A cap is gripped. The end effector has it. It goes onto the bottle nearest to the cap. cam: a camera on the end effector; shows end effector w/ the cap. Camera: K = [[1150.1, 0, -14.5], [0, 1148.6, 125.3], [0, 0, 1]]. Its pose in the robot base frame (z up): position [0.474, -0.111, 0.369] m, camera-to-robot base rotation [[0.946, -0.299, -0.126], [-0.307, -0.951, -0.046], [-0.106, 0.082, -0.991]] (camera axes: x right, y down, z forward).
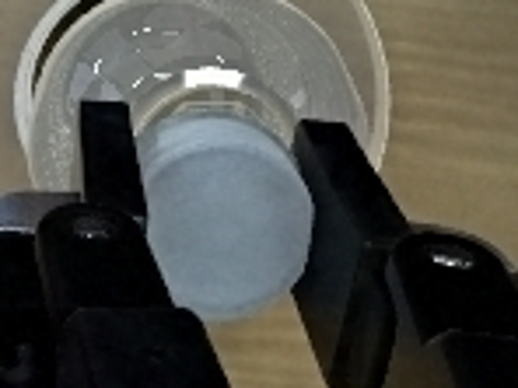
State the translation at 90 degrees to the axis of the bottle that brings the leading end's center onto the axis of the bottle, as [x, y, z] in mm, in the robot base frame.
[3.4, 3.1, 0.0]

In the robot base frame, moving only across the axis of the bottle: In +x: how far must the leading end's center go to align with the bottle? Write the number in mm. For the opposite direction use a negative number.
3

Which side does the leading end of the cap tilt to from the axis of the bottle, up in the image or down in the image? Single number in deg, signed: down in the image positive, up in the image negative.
-10

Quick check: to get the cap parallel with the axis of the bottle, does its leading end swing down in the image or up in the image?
down

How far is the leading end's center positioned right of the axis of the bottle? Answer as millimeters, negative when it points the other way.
-2

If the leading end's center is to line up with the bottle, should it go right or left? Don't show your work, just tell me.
right

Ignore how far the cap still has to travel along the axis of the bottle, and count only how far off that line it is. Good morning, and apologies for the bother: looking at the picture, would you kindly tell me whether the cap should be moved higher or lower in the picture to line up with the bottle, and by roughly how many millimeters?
Higher, by 4 mm

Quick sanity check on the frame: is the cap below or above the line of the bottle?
Below

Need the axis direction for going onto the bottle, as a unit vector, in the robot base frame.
[0.00, 0.00, -1.00]

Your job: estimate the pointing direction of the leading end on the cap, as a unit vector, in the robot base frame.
[-0.02, 0.19, -0.98]

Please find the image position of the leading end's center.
(203, 205)

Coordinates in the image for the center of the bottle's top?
(216, 173)

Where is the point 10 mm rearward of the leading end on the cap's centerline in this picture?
(215, 229)

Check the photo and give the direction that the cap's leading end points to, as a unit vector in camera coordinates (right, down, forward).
[0.03, -0.26, 0.97]

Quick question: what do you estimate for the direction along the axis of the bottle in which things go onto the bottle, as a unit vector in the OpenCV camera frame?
[0.11, -0.08, 0.99]

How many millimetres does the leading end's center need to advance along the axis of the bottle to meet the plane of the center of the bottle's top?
Hard to tell from nearly end-on: roughly 0 to 18 mm. A look from the side would settle it.

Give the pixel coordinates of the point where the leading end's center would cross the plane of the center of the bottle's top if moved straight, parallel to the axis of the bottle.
(200, 199)

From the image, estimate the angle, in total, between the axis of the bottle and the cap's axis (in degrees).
11
